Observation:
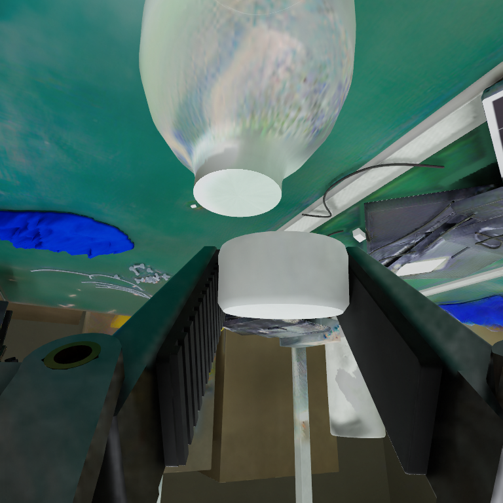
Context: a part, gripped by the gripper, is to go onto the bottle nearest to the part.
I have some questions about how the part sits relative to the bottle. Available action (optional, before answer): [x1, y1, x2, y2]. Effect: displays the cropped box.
[90, 80, 390, 380]
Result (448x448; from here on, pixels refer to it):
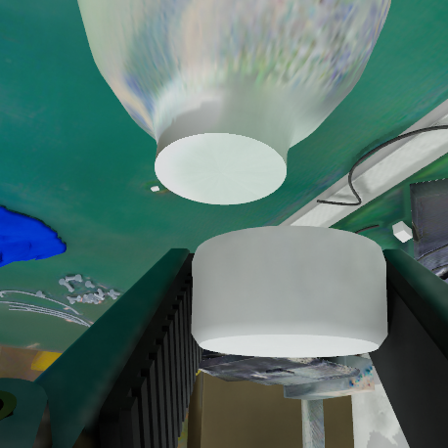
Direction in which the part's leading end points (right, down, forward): [0.02, -0.96, 0.29]
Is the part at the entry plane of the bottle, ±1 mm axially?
No
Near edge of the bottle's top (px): (217, 132)
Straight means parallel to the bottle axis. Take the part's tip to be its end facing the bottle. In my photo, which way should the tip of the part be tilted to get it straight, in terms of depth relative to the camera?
Away from the camera
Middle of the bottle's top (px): (220, 172)
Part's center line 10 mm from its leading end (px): (287, 309)
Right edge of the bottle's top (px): (287, 173)
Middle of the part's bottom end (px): (287, 257)
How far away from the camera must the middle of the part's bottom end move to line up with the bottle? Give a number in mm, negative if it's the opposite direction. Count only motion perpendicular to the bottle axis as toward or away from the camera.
11
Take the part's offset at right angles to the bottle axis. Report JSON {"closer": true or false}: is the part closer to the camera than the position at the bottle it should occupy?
{"closer": true}
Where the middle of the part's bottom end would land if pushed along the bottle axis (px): (285, 145)
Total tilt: 6°
